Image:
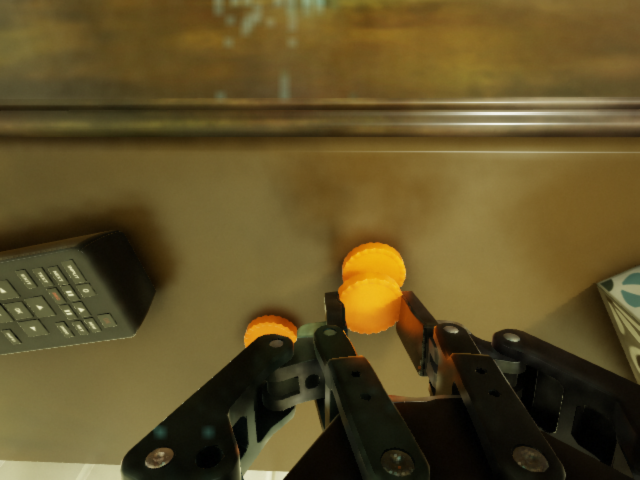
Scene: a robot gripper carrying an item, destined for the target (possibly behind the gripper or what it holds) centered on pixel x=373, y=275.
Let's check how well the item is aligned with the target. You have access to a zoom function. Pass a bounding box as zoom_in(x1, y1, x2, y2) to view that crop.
zoom_in(280, 200, 440, 360)
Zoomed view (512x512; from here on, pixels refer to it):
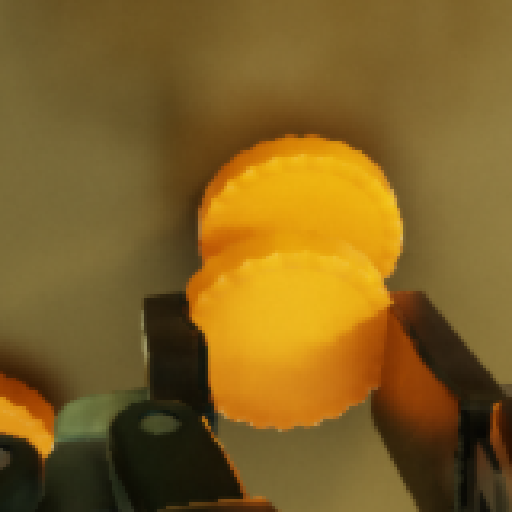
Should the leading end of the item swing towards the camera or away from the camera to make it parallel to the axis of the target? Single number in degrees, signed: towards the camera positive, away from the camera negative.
2
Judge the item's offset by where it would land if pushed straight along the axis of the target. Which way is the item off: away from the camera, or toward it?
away
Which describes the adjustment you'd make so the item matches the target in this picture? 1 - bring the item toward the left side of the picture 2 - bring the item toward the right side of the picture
2
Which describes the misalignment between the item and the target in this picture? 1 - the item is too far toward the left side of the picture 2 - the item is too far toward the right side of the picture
1
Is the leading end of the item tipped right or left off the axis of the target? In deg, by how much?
4° left
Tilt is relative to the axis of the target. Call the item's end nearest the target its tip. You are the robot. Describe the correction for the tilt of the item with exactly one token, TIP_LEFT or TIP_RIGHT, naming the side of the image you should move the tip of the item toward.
TIP_RIGHT
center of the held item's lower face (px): (282, 318)
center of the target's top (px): (300, 243)
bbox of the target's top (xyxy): [201, 155, 403, 322]
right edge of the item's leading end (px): (388, 300)
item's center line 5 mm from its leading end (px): (287, 338)
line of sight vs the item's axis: 38°
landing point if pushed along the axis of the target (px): (275, 267)
